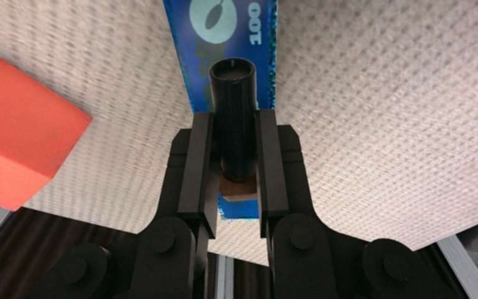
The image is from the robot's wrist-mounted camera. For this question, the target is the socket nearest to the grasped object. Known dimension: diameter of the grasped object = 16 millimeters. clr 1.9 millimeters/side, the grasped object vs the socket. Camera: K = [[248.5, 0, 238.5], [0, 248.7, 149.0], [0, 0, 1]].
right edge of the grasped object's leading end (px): [259, 163]
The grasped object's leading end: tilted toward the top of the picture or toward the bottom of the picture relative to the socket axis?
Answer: down
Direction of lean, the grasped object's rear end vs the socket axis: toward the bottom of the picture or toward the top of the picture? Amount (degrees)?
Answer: 27° up
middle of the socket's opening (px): [239, 161]
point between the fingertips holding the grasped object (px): [236, 142]
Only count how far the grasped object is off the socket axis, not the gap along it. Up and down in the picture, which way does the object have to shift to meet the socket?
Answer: Up
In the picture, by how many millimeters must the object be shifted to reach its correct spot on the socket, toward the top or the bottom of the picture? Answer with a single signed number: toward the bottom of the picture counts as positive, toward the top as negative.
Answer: -2.0 mm
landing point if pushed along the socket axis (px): [240, 166]
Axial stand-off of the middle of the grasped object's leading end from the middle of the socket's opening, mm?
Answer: Hard to tell when looking along the axis: roughly 1 to 13 mm. A side view would settle it.
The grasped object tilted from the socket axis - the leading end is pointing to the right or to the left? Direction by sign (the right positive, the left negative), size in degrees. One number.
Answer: 1
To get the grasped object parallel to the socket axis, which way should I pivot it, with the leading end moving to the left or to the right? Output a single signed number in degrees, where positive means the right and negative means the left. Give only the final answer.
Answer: -1
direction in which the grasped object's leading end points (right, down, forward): [0.06, 0.67, 0.74]
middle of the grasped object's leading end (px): [240, 163]
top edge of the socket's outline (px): [239, 140]
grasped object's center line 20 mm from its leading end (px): [237, 128]
